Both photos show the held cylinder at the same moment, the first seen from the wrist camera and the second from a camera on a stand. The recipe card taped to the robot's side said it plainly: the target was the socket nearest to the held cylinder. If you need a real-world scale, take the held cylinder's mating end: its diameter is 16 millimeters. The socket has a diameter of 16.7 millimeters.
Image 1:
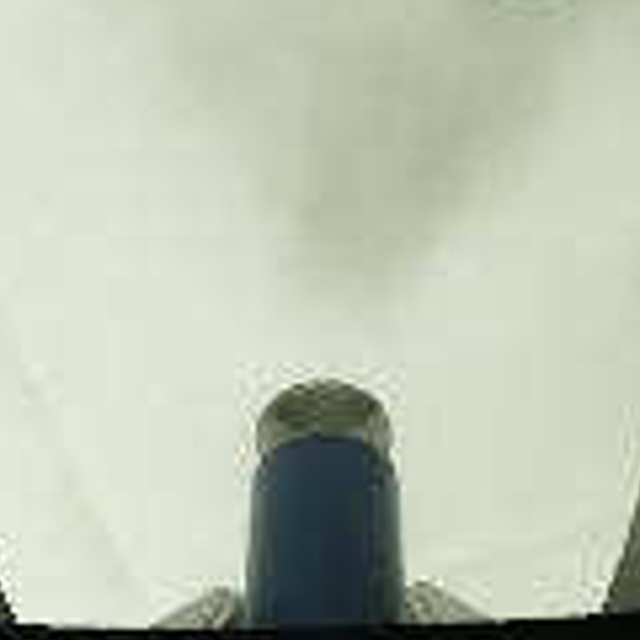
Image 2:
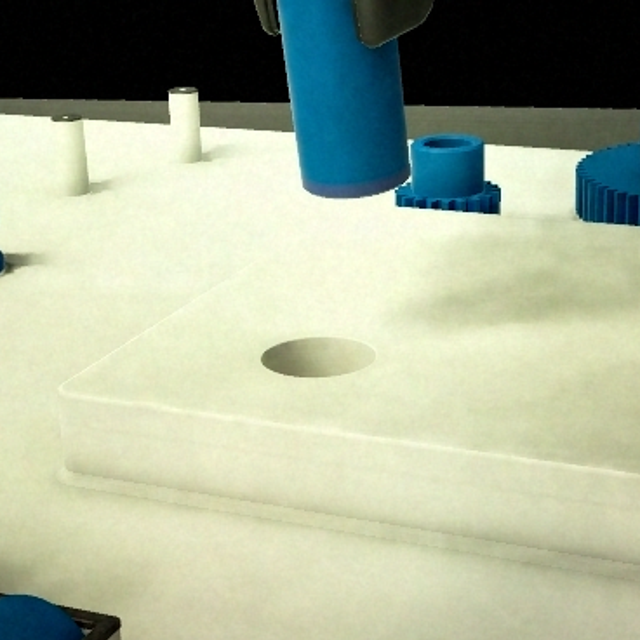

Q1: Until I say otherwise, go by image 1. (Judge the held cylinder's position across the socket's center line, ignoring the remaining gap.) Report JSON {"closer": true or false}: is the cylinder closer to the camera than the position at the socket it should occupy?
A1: {"closer": true}

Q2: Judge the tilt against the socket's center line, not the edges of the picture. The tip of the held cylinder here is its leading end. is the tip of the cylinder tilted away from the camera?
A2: no
